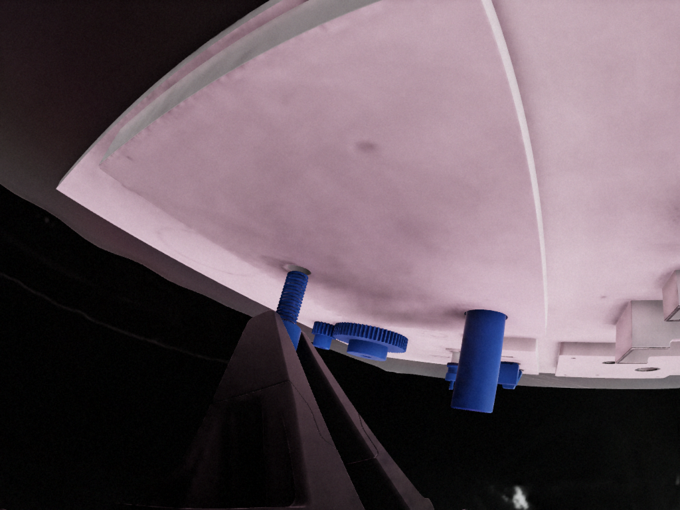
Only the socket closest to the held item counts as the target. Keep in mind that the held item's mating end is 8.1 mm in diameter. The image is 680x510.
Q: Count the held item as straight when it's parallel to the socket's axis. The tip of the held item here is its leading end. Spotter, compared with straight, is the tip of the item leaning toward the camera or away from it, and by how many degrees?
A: Away from the camera, 10.8°
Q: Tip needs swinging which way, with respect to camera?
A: Toward the camera.
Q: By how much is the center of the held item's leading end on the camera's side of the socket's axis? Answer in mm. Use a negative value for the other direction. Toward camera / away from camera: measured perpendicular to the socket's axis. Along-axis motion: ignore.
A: -2.6
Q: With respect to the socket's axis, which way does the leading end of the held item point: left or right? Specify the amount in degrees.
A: Left, 0.1°
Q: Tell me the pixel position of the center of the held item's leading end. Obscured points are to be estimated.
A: [298, 276]
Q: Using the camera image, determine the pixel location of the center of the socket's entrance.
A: [298, 270]
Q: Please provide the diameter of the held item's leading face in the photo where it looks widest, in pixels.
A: 22 px
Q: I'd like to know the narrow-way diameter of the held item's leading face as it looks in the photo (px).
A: 10 px
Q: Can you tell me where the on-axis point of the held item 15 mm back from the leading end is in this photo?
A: [287, 312]
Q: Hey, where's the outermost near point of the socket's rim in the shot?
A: [300, 266]
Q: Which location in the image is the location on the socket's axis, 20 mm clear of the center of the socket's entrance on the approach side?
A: [283, 322]
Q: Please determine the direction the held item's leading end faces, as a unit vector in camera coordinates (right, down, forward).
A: [0.19, -0.83, 0.53]
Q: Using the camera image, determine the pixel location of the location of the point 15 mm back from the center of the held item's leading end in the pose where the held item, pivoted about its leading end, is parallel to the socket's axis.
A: [286, 314]
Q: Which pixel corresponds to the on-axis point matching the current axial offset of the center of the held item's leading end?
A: [297, 274]
